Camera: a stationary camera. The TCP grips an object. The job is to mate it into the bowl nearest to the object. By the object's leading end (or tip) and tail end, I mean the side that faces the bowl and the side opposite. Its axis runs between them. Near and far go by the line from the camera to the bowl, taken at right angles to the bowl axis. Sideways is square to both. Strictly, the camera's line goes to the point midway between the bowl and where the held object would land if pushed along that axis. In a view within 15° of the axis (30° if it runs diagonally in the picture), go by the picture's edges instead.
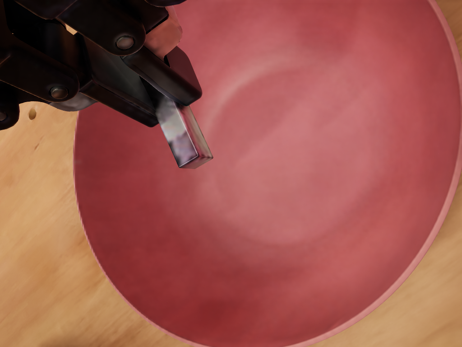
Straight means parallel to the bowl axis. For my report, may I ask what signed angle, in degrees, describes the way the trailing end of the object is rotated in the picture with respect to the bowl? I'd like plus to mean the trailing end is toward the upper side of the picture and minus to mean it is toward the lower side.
-4°

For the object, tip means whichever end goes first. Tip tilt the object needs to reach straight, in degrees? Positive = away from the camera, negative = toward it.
-7°

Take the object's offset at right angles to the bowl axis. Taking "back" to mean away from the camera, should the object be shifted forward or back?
forward

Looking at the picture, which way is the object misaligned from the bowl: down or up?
Up
